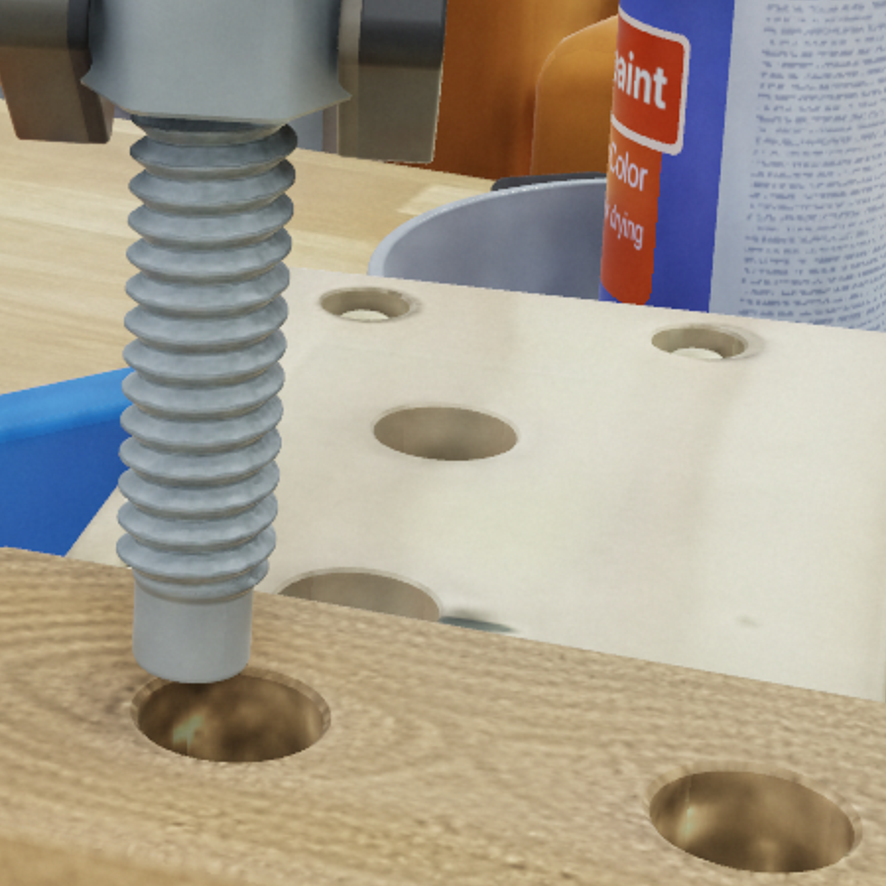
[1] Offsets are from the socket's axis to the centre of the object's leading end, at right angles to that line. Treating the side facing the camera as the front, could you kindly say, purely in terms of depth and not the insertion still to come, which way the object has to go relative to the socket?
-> Toward the front
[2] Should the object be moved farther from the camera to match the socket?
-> No
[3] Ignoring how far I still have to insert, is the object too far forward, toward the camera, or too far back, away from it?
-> It's too far back.
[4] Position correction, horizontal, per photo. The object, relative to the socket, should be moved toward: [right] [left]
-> Right
